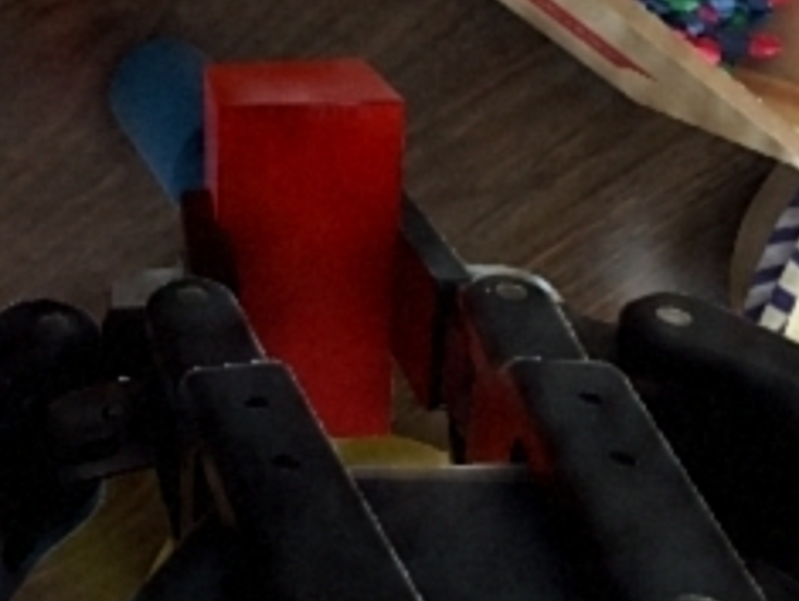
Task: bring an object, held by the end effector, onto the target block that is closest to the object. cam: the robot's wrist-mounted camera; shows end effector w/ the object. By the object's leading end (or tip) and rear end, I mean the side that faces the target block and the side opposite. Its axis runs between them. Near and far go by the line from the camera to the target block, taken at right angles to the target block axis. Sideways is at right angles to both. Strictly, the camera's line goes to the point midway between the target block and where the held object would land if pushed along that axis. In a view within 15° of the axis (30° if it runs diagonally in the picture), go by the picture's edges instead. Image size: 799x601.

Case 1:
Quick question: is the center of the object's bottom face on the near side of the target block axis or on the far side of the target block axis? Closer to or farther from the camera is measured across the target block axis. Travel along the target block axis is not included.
Far side
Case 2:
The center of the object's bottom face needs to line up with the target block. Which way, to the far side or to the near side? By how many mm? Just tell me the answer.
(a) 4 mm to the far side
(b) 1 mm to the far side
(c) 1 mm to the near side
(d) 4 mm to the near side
d
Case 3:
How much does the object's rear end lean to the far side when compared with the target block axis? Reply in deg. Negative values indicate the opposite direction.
-10.5
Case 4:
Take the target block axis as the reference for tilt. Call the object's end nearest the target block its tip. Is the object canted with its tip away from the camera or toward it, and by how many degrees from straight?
Tip away from the camera, 10.5°
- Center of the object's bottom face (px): (281, 210)
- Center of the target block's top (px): (240, 175)
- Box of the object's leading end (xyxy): [203, 57, 361, 350]
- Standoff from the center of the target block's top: 14 mm
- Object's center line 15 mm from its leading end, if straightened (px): (313, 245)
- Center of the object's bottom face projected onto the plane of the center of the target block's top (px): (255, 182)
